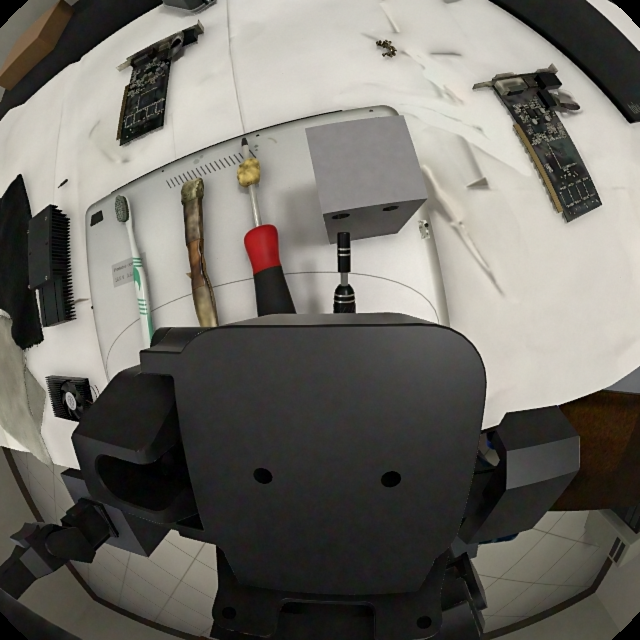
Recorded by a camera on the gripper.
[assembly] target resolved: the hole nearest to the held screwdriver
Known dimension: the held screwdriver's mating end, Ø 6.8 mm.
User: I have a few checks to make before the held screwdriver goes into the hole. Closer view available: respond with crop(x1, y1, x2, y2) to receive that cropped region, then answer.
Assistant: crop(310, 210, 410, 310)
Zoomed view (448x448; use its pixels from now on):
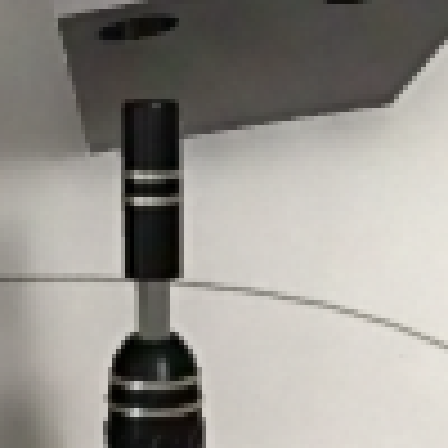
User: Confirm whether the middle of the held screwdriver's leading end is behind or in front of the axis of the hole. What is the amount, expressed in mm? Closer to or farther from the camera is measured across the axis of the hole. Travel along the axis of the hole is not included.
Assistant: 2 mm behind
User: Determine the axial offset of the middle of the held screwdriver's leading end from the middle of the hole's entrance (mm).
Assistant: 8
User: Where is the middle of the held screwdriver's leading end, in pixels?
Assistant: (150, 100)
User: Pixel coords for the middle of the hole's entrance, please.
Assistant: (138, 28)
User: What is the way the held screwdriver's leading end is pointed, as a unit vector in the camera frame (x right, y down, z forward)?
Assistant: [-0.03, -0.93, -0.36]
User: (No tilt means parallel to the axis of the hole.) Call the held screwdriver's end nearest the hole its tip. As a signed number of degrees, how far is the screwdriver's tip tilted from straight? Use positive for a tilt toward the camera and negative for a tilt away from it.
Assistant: +17°
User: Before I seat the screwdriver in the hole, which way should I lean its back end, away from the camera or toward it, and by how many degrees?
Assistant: Toward the camera, by 17 degrees.
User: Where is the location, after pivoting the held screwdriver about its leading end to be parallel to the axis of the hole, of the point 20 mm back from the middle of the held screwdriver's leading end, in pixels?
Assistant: (185, 280)
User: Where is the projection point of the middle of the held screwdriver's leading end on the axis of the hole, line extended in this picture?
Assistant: (151, 96)
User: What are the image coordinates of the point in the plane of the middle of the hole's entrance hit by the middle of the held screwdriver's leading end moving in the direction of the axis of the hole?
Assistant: (137, 33)
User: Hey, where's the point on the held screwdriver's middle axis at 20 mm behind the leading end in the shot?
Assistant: (153, 279)
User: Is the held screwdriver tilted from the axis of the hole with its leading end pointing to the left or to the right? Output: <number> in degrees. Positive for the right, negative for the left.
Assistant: 10
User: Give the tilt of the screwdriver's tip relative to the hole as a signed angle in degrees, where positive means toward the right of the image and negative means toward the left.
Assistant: +10°
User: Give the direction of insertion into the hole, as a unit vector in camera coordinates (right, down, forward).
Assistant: [-0.18, -0.98, -0.06]
